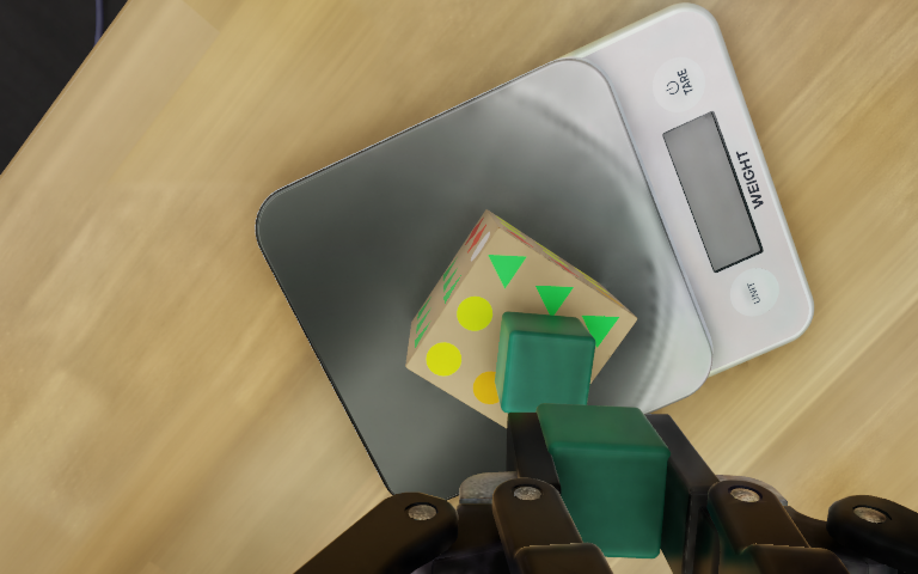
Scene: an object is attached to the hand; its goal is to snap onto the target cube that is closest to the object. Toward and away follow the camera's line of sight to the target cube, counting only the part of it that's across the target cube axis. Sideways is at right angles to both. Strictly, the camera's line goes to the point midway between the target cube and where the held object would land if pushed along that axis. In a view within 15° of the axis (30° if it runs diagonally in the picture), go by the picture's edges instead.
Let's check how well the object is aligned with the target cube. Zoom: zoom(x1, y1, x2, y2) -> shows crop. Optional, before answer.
zoom(430, 270, 730, 570)
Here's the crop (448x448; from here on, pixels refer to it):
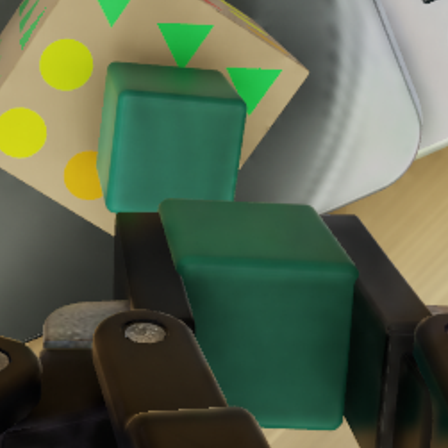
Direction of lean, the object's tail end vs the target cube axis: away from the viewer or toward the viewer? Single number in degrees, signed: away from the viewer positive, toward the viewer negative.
-2
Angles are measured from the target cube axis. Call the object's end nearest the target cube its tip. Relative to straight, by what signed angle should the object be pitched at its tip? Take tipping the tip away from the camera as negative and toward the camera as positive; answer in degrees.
+2°
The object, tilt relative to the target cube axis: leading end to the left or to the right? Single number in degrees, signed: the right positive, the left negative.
1
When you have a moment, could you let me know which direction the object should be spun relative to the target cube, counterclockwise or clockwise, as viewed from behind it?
Clockwise
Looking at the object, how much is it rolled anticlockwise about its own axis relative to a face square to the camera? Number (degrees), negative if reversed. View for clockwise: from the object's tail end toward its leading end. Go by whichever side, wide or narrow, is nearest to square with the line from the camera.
-26
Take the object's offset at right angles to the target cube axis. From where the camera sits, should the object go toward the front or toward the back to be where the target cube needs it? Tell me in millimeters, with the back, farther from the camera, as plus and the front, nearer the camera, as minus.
-8 mm
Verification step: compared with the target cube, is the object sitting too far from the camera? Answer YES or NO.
YES
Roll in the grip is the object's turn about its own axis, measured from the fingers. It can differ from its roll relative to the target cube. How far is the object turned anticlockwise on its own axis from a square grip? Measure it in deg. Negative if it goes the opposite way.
-2
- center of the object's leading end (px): (229, 271)
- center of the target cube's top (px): (177, 159)
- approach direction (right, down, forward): [-0.03, -0.21, 0.98]
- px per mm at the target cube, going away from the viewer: 4.8
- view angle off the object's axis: 27°
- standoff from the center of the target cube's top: 35 mm
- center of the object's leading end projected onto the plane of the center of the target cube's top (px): (192, 192)
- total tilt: 2°
